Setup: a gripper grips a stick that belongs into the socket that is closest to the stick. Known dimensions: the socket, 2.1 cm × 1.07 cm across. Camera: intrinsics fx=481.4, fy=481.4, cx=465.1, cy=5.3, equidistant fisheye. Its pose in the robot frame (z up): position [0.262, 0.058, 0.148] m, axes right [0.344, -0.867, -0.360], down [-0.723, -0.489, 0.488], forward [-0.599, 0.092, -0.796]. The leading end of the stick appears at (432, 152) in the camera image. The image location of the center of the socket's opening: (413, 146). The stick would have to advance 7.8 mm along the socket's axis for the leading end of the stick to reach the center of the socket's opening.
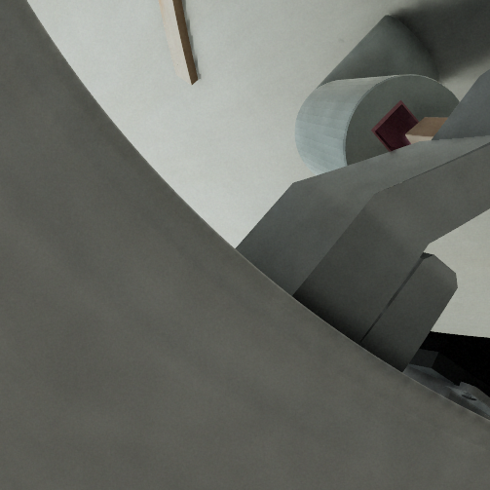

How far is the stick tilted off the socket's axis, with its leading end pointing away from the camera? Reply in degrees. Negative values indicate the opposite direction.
-1.3
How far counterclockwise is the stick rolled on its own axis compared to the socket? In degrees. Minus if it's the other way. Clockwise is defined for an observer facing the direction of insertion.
-6.8
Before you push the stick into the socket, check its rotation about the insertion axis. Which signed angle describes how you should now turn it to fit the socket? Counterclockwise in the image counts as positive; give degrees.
+6.8°
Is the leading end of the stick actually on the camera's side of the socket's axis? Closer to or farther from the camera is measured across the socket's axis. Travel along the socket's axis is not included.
No
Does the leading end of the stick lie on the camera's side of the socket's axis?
No
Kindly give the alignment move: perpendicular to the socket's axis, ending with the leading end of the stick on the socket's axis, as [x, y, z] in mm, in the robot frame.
[0.8, 1.7, 0.5]
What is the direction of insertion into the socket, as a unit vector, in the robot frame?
[-0.80, 0.47, -0.37]
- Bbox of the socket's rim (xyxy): [374, 103, 448, 187]
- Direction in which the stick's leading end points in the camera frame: [-0.58, 0.19, 0.79]
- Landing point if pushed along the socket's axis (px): (418, 149)
